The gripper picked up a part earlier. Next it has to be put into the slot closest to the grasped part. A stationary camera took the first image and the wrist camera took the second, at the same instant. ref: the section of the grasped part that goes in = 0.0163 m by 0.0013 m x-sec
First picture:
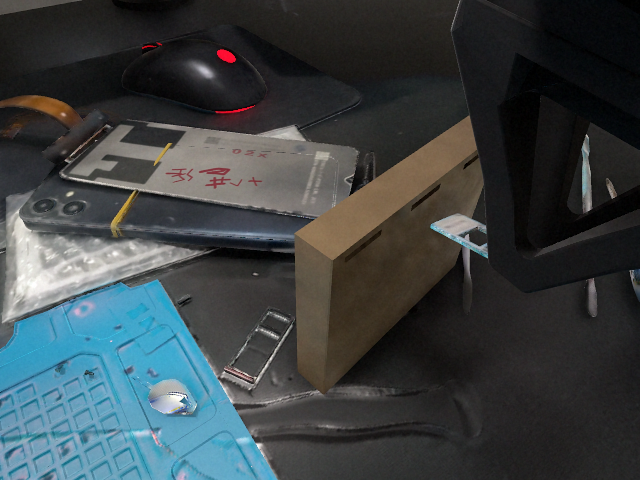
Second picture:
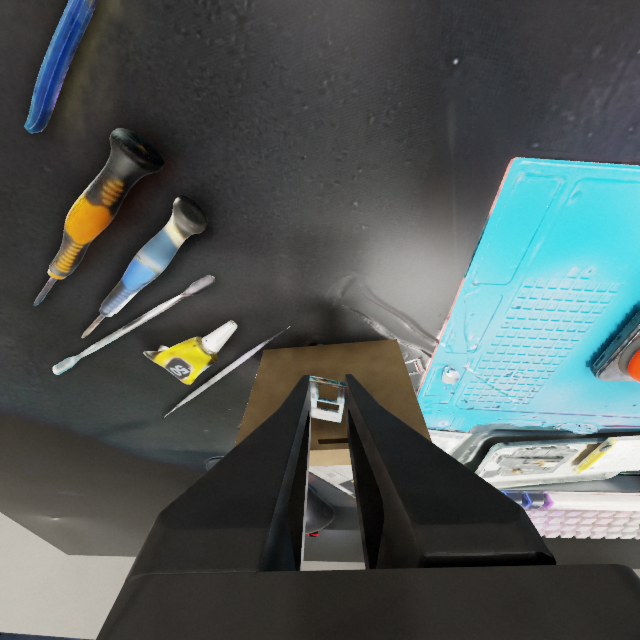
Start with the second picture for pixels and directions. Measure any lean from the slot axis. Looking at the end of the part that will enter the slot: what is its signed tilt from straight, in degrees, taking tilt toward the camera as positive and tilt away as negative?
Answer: -12°

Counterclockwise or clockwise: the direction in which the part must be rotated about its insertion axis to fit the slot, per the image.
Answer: counterclockwise

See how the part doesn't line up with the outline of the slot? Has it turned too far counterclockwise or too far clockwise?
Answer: clockwise

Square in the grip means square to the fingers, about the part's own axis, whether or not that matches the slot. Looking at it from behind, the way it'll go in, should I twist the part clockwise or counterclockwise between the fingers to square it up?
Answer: counterclockwise

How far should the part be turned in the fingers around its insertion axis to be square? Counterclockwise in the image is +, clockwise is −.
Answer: 12°

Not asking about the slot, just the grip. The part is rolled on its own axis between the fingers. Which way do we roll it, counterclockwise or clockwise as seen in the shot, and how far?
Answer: Counterclockwise, 12°

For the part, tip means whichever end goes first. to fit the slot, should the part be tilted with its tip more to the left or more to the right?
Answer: right

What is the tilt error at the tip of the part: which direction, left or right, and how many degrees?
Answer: Left, 7°

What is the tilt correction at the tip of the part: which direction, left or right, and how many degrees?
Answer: Right, 7°

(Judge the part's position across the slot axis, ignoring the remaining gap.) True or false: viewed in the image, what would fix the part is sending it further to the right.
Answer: True

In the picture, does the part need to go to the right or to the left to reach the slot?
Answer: It needs to go to the right.

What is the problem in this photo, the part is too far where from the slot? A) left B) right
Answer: A

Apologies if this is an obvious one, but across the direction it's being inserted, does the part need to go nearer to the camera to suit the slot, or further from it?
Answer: nearer

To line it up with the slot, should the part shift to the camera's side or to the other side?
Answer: the camera's side

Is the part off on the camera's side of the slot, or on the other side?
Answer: the other side
